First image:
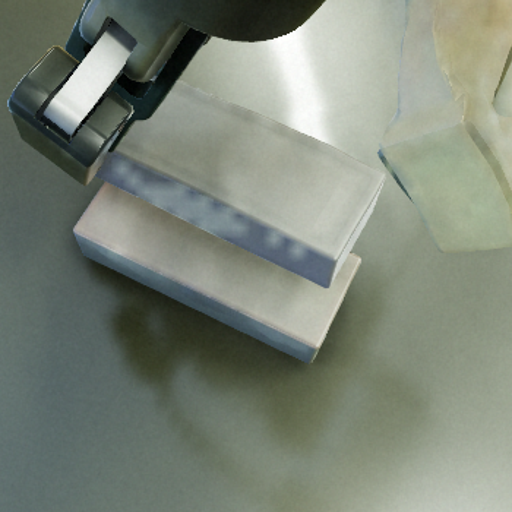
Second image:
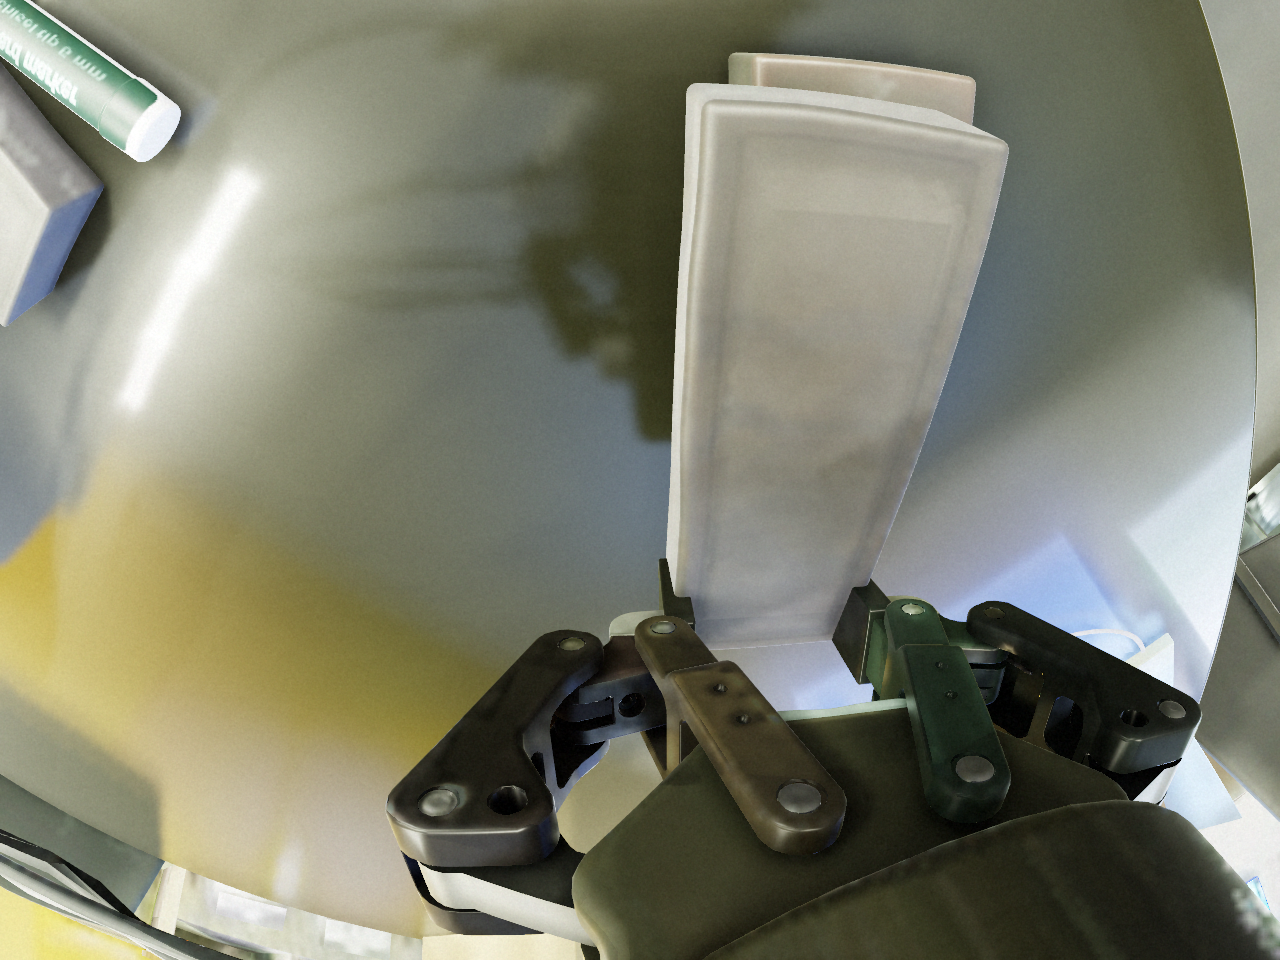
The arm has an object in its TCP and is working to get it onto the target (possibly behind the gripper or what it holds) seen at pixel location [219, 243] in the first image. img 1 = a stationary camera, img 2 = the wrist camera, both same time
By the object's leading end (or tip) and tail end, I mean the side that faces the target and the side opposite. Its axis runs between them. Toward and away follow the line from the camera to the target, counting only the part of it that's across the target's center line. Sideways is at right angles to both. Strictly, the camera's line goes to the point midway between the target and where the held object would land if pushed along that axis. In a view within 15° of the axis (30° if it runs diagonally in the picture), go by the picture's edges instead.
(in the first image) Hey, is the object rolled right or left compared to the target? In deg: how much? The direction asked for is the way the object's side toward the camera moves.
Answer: Left, 3°
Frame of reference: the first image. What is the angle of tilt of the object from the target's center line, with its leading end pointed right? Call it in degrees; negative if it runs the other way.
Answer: 2
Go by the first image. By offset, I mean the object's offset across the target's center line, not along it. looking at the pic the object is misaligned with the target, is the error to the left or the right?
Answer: to the right
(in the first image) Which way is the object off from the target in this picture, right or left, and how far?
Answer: Right, 0.6 mm
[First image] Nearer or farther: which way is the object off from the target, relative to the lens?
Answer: Farther
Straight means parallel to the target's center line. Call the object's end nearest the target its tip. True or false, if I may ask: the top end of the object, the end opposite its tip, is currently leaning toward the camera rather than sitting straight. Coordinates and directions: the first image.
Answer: False
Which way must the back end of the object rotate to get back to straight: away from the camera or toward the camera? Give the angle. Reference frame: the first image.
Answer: Toward the camera, 4°
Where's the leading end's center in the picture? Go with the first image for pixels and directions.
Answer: [222, 187]
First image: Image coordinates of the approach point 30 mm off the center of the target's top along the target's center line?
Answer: [220, 209]
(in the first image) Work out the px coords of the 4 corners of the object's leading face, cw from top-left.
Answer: [128, 94], [374, 209], [327, 292], [70, 165]
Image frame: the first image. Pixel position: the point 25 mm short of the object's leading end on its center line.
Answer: [220, 150]
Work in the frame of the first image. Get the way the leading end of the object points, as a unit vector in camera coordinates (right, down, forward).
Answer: [-0.05, 0.37, 0.93]
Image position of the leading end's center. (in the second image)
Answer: [780, 390]
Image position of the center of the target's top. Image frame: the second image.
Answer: [852, 327]
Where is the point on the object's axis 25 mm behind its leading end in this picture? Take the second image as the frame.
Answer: [807, 465]
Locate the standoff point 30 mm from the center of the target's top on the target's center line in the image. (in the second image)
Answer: [904, 394]
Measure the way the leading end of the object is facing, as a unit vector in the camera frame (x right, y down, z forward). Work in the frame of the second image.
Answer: [-0.04, -0.68, 0.73]
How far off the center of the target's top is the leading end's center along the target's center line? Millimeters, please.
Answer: 11.4 mm
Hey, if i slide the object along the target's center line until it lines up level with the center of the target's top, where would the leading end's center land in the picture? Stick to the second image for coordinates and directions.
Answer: [767, 365]
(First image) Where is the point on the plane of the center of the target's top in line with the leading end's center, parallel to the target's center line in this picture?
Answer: [221, 200]
